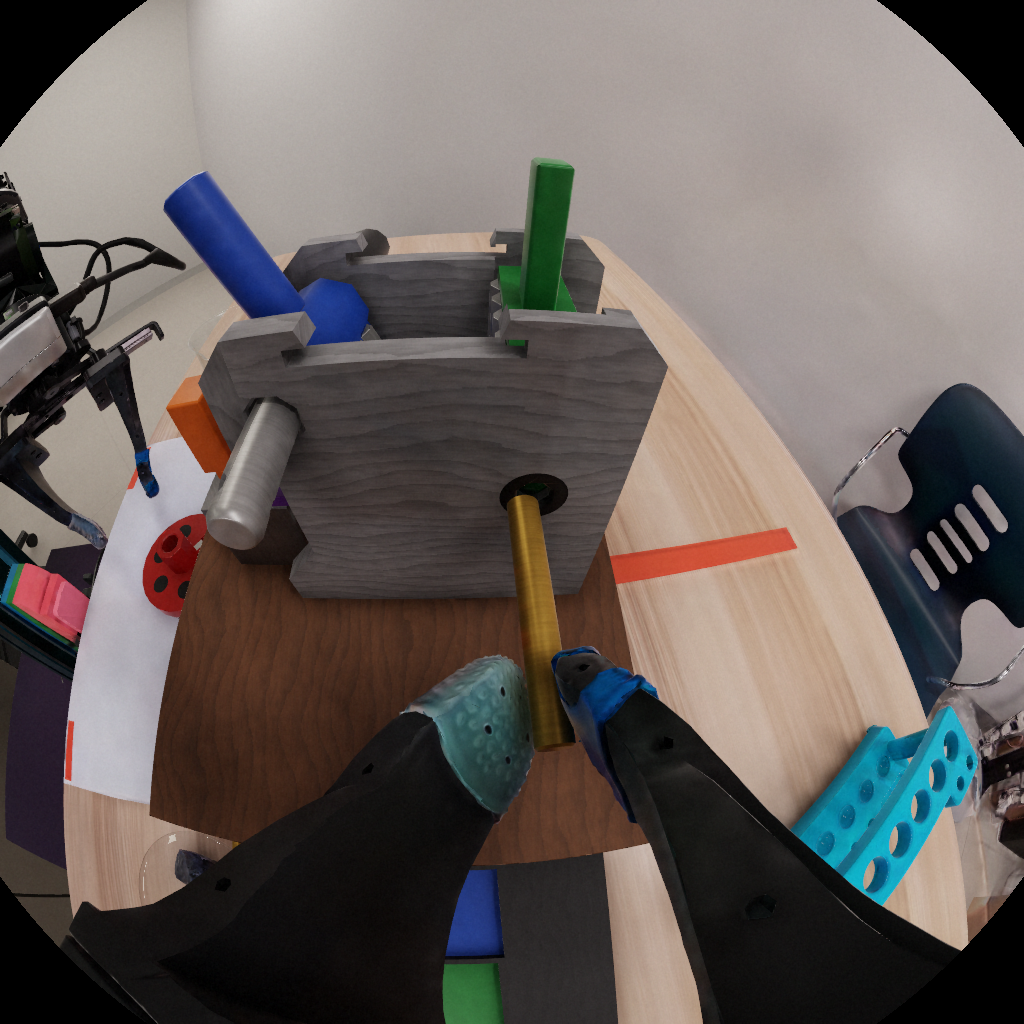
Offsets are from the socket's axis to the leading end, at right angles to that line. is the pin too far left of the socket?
yes
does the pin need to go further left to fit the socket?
no
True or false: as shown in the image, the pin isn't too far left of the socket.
False
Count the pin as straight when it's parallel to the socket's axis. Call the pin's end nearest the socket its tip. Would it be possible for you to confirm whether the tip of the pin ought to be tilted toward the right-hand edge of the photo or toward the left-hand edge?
It ought to be tilted toward the right-hand edge.
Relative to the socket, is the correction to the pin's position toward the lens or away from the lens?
Away from the lens
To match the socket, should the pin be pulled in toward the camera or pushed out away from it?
Pushed out
